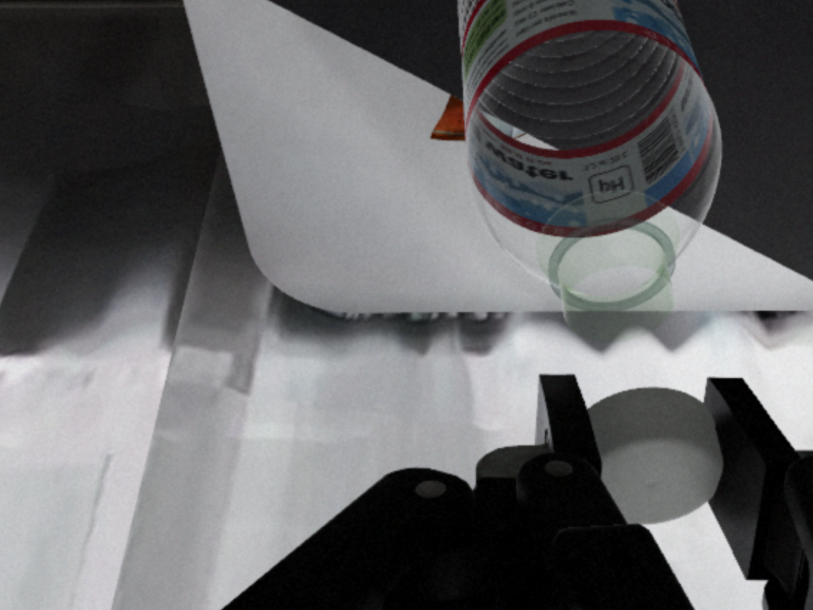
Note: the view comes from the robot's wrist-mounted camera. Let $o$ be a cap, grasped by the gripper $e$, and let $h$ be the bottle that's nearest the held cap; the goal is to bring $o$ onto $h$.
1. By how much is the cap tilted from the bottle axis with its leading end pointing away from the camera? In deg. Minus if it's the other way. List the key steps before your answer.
If it were straight, the cap would be seen about 57° from end-on
It's seen about 50° from end-on
Its back end leans 57 - 50 = 7° towards the camera, so its leading end points away from the camera
Final answer: 7
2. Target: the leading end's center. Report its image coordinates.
(642, 437)
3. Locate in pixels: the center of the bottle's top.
(612, 270)
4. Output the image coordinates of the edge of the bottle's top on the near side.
(603, 222)
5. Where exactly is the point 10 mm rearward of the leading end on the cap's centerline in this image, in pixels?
(649, 479)
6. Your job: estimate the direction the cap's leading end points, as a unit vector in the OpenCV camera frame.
[-0.04, -0.71, 0.70]
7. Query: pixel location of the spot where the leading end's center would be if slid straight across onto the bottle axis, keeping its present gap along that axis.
(641, 438)
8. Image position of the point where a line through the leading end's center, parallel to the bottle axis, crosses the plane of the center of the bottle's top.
(612, 269)
